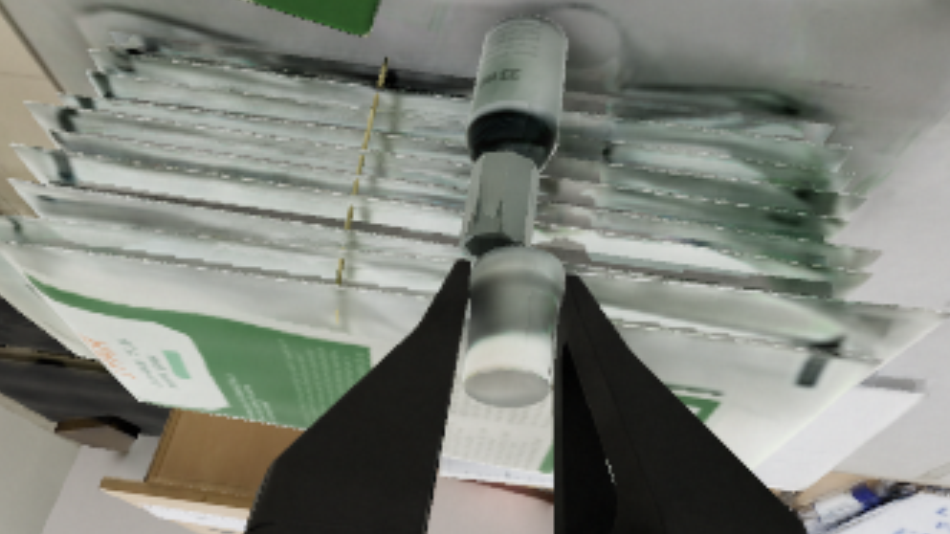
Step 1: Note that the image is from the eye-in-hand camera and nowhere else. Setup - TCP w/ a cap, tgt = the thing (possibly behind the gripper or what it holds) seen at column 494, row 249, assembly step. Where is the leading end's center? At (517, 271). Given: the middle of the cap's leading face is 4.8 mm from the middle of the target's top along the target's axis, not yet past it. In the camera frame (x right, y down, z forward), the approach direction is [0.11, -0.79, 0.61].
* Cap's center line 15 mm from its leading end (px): (512, 327)
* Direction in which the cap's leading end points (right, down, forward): [0.09, -0.66, 0.74]
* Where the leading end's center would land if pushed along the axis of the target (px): (519, 253)

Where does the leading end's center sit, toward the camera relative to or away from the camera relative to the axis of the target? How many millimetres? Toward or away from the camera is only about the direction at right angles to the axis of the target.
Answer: 0.2 mm away

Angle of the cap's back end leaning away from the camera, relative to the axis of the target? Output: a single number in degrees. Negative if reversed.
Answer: -10.4

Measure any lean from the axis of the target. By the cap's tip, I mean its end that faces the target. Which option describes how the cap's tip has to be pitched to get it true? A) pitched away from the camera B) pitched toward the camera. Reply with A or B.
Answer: B

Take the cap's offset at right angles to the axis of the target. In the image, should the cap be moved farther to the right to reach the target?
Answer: No

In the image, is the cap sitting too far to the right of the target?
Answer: Yes
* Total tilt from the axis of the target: 10.4°
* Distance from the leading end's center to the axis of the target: 6.1 mm
